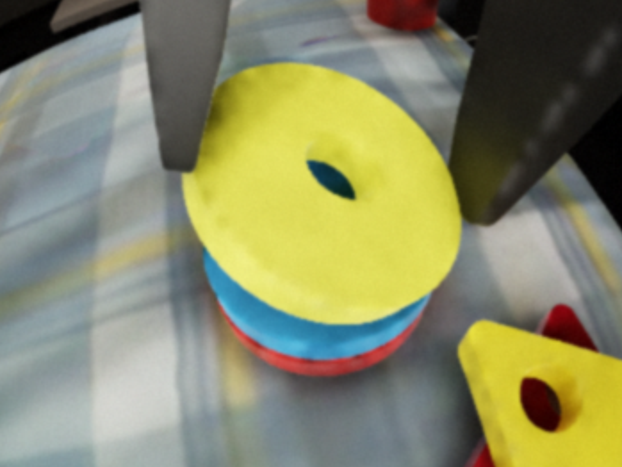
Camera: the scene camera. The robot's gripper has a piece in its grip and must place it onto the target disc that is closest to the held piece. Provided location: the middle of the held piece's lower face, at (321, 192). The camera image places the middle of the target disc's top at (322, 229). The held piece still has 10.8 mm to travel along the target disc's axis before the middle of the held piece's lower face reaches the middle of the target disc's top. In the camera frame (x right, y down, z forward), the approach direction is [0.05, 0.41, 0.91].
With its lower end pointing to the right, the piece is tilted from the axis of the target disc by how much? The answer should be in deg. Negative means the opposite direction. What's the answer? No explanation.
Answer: -26
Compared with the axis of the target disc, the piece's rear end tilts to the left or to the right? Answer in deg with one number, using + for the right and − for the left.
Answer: 26
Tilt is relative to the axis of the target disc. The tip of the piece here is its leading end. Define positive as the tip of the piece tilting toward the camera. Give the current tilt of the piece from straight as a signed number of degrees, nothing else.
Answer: -7
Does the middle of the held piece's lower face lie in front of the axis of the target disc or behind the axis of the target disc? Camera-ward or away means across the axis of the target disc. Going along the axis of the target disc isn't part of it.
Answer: In front
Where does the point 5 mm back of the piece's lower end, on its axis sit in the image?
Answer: (335, 174)
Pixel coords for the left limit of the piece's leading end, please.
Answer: (182, 165)
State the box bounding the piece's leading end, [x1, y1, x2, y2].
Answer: [182, 93, 433, 325]
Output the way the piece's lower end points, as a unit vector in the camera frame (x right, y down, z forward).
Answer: [-0.40, 0.27, 0.88]
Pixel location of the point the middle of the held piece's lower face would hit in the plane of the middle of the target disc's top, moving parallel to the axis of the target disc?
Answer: (323, 232)
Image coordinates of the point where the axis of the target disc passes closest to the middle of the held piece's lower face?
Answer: (320, 189)
